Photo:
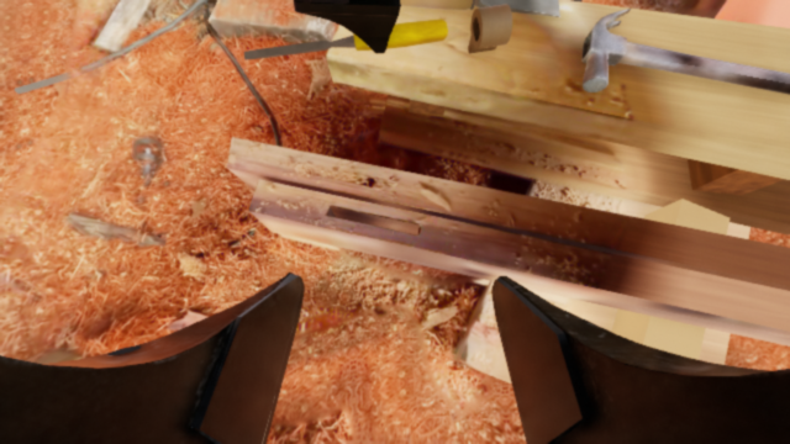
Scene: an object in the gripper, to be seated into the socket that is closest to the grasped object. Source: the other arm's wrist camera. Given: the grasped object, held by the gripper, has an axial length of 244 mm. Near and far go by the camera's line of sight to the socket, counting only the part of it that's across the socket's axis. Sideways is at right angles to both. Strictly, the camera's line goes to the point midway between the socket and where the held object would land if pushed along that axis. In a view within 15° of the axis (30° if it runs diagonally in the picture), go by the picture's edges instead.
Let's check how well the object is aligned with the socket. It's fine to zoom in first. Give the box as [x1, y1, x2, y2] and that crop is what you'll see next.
[360, 0, 510, 150]
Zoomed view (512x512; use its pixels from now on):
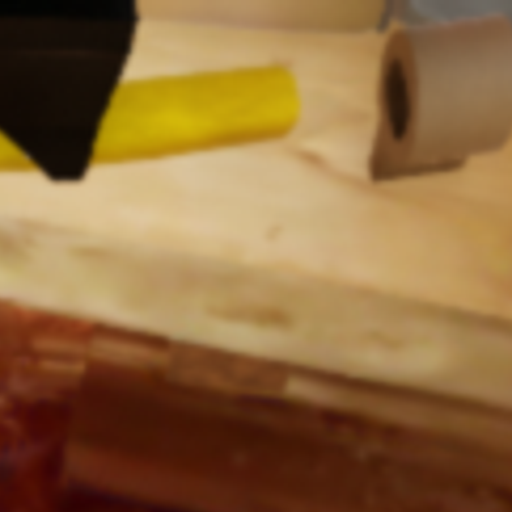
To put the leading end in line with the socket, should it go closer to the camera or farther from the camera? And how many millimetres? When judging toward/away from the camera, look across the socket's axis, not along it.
Can't tell exactly from this view: somewhere between 12.0 mm closer and 7.0 mm farther. I'd look again from closer, or from another side.
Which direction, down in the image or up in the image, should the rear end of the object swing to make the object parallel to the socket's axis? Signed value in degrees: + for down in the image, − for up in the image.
1.0
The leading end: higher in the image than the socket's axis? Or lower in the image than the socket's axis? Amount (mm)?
4.5 mm higher
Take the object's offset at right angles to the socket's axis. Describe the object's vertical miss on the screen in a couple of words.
Too far up
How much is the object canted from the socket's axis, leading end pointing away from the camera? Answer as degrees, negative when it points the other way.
-0.5
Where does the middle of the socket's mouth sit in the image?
[397, 99]
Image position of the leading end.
[296, 100]
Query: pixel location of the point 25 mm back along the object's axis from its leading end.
[226, 109]
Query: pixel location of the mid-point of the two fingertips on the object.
[40, 144]
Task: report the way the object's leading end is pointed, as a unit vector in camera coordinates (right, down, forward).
[0.99, -0.15, 0.04]
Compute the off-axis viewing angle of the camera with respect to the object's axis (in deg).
75.8
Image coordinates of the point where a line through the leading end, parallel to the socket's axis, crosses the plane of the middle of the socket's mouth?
[401, 84]
